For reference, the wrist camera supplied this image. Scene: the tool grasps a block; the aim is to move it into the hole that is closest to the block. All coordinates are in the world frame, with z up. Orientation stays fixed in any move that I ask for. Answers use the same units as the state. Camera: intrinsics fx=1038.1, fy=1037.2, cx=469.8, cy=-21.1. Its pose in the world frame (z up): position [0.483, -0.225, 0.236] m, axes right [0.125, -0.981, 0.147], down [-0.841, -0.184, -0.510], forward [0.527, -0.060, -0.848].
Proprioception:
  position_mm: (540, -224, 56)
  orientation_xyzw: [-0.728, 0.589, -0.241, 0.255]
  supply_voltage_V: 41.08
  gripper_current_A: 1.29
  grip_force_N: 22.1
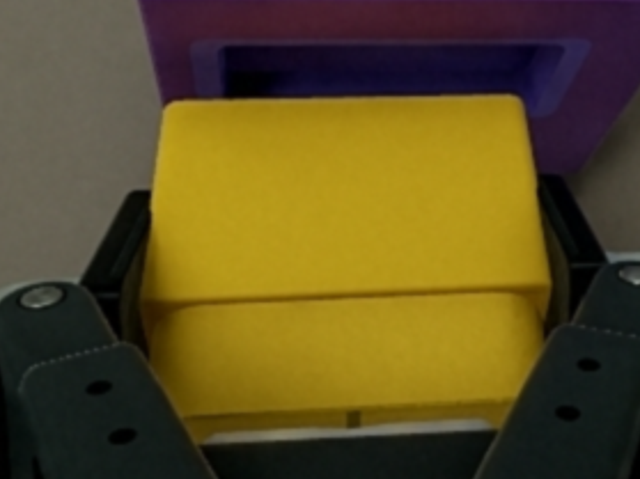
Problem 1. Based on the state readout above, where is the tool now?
(540, -224, 56)
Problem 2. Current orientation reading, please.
[-0.728, 0.589, -0.241, 0.255]
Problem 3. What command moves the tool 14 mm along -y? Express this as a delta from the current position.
(0, -14, 0)
